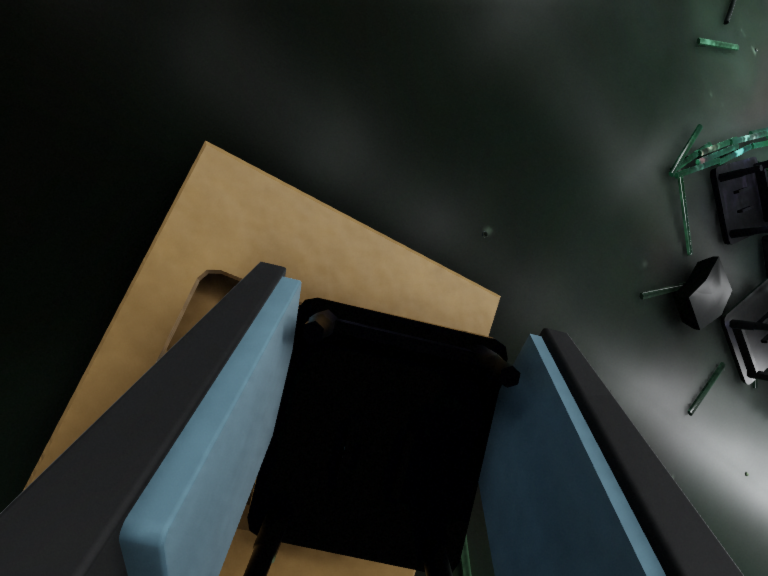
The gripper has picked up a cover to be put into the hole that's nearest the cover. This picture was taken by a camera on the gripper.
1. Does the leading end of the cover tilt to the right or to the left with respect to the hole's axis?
right

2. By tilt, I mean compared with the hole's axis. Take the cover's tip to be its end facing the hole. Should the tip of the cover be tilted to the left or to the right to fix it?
The tip should be tilted to the left.

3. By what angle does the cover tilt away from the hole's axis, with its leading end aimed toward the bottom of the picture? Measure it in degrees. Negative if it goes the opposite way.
-2.4

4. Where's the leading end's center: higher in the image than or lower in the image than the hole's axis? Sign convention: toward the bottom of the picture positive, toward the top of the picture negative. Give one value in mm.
2.3

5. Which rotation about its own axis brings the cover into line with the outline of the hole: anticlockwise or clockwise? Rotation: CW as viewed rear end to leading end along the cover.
clockwise

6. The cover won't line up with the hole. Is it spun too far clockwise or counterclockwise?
It's spun 9.2° too far counterclockwise.

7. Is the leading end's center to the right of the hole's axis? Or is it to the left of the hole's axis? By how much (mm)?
right, 19.6 mm

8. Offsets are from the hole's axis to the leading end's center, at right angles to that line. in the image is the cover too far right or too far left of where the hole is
too far right
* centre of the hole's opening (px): [259, 407]
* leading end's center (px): [378, 431]
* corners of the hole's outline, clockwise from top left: [204, 262], [385, 336], [310, 540], [85, 505]
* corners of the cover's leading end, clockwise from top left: [302, 291], [508, 341], [453, 568], [245, 524]
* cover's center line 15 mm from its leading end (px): [381, 472]
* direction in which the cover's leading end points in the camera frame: [-0.04, 0.00, 1.00]
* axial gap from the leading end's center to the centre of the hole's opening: 17.0 mm
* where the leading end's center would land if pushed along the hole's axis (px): [349, 407]
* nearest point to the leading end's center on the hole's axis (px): [269, 434]
